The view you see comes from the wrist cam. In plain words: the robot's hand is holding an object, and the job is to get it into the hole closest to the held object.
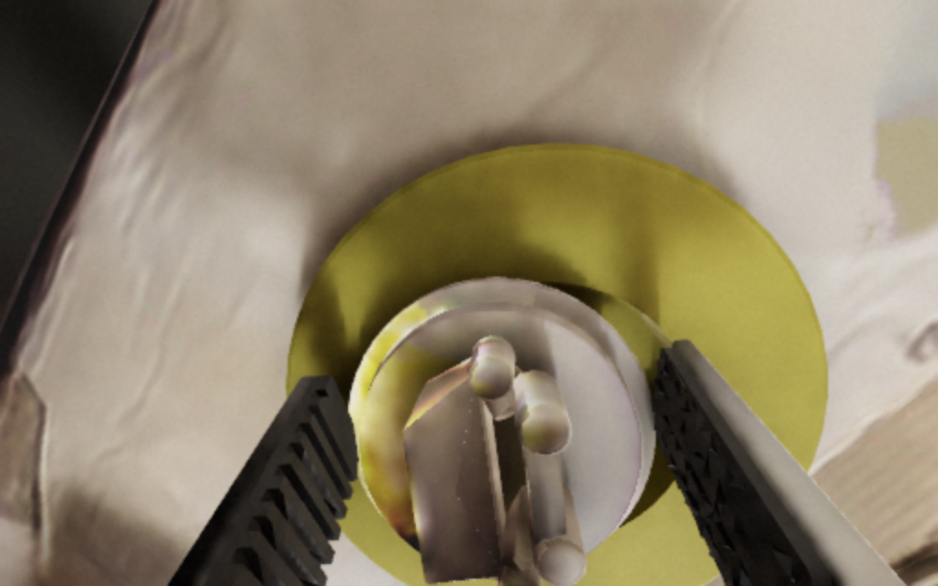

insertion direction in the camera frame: [0.07, -0.24, 0.97]
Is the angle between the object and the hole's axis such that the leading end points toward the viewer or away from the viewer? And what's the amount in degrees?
8° away
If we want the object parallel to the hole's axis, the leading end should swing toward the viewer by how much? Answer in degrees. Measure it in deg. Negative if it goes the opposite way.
8
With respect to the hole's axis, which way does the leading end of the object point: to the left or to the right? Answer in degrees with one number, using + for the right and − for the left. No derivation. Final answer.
0
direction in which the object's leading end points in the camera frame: [0.09, -0.10, 0.99]
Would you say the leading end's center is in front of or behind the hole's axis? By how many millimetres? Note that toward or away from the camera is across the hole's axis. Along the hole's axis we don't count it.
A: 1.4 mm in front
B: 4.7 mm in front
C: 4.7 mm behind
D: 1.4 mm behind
B
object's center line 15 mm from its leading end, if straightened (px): (496, 468)
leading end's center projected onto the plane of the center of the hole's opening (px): (496, 411)
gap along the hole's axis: 5.2 mm
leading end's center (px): (496, 423)
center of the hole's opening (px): (541, 425)
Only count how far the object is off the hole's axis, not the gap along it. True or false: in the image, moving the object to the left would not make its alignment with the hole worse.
False
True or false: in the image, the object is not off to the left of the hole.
False
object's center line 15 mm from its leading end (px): (495, 458)
